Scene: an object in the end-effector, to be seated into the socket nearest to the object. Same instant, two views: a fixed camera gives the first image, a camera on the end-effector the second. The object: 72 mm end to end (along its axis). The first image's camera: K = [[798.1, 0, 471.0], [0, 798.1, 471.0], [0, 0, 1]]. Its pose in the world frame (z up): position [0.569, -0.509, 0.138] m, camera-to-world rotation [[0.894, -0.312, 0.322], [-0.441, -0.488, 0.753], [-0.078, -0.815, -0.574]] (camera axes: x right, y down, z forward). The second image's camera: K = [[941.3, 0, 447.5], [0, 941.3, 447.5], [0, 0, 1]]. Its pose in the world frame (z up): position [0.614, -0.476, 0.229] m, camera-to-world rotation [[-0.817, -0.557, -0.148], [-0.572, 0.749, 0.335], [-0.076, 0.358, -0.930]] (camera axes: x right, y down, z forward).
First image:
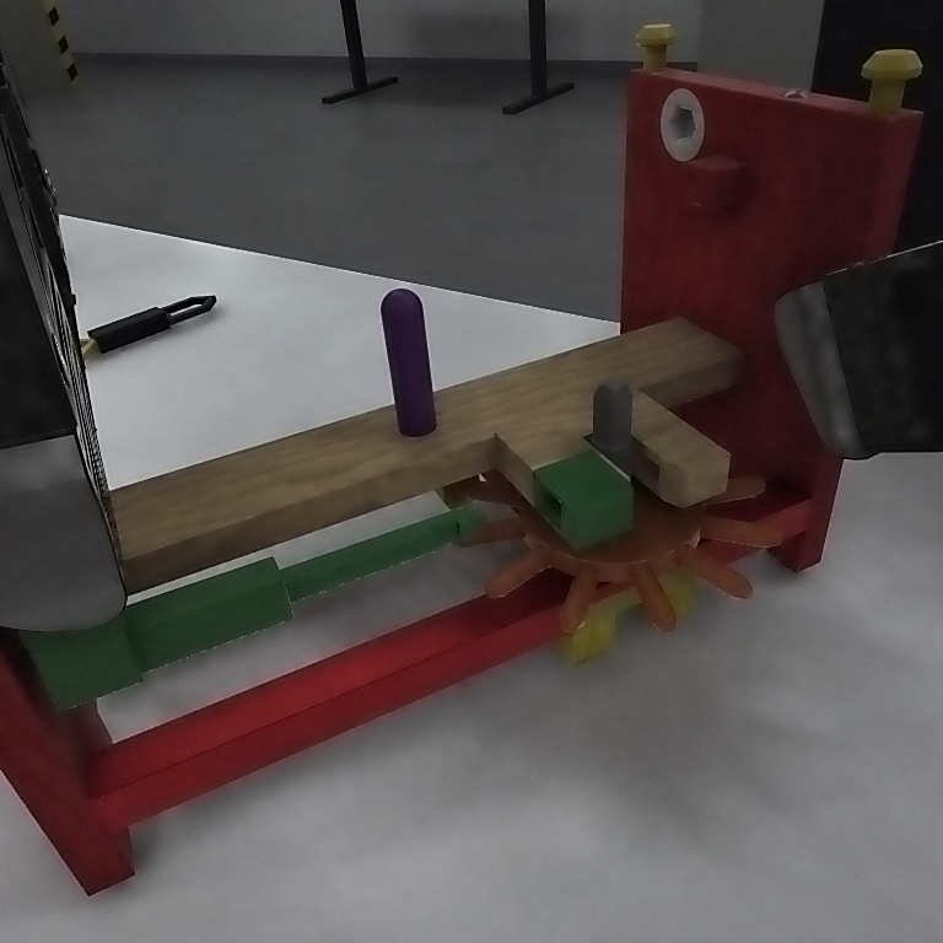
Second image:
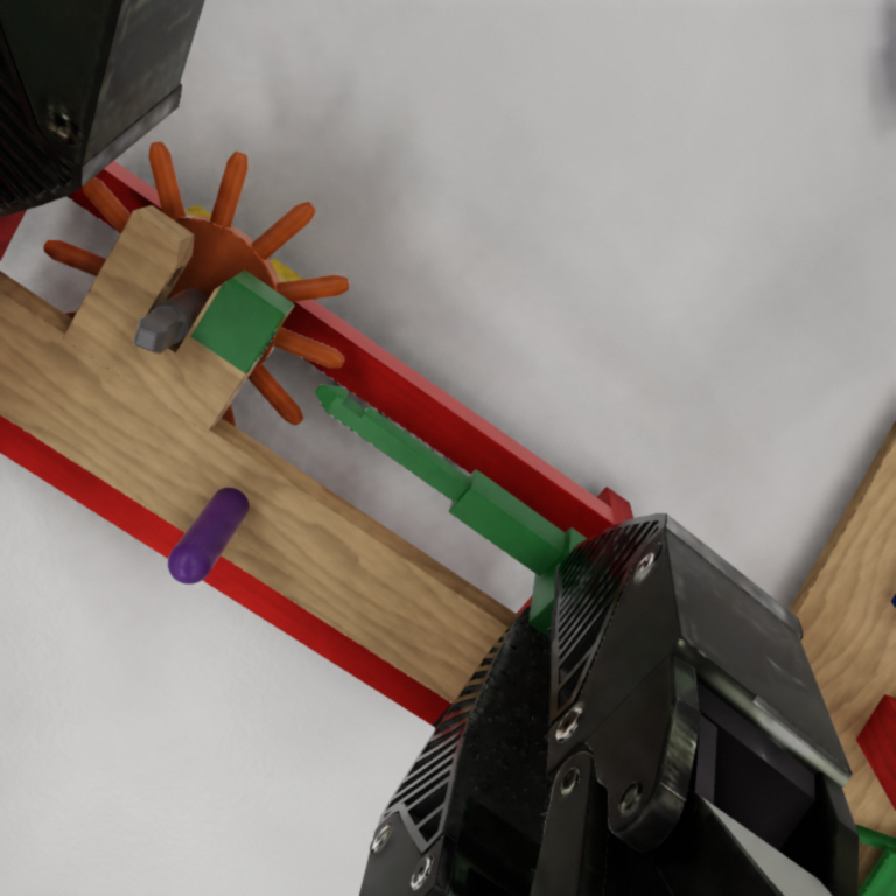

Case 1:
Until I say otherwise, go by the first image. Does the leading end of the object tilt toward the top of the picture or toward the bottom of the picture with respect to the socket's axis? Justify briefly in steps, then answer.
Leading end at (483, 516)
50 mm back along its center line: (198, 616)
If it were straight, that would be at (201, 625)
The difference has a component of 9.2 px toward the top of the picture
At about 6.35 px/mm, that's 9.2 / 6.35 = 1.4 mm
Its tail end leans asin(1.4 / 50) = 2° that way, so its leading end points toward the bottom of the picture
Answer: Down

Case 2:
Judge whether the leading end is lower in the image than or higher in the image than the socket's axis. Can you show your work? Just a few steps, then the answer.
Leading end at (483, 516), socket at (550, 506)
Gap along the axis ≈ 13.2 mm
Pushed straight in, it lands at (548, 491)
Its miss has a component of 15.2 px toward the top of the picture
Scale that way ≈ 5.48 px/mm
Offset = 15.2 / 5.48 = 2.8 mm
Answer: Higher

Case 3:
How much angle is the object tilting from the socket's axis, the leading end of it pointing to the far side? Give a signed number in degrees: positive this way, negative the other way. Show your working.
If it were straight, the object would be seen about 72° from end-on
It's seen about 72° from end-on
Its tail end leans 72 - 72 = 0°
Answer: 0

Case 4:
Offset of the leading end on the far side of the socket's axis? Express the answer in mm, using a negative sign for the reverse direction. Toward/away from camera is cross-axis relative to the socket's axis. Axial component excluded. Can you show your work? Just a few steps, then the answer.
The first image: leading end at (483, 516), socket at (550, 506)
The second image: leading end at (317, 387), socket at (267, 343)
Let g be the gap along the axis, d the offset away from the first image's camera, and s the offset downward in the first image
s ≈ -2.8 mm
In the first image it looks 11.7 mm out along the axis: 0.92 g + 0.38 d = 11.7
In the second image it looks 1.8 mm across the axis (down is positive): 0.46 d - 0.89 s = 1.8
Solving: g = 13.3 mm, d = -1.5 mm
Answer: -1.5

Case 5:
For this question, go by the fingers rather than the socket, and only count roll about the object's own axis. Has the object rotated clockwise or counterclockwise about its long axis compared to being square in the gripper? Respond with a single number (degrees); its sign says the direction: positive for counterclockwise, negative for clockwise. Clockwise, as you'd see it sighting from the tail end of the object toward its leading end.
7
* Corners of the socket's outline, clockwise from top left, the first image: (541, 487), (559, 504), (560, 527), (542, 509)
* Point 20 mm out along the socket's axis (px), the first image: (452, 545)
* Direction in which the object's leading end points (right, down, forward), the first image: [0.90, -0.30, 0.30]
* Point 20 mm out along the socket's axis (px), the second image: (350, 398)
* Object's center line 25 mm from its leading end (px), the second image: (418, 459)
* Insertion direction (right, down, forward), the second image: [-0.82, -0.55, -0.16]
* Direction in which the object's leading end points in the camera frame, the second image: [-0.80, -0.58, -0.15]
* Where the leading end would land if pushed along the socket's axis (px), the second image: (262, 350)

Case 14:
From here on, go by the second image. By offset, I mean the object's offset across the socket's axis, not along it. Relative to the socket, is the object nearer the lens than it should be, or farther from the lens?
Nearer

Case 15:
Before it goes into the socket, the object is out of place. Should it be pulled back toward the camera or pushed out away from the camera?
Pushed out

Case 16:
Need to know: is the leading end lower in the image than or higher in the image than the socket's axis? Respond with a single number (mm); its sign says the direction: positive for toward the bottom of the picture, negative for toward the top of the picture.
1.8

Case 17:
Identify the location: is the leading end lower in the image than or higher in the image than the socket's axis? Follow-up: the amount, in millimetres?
Lower, 1.8 mm
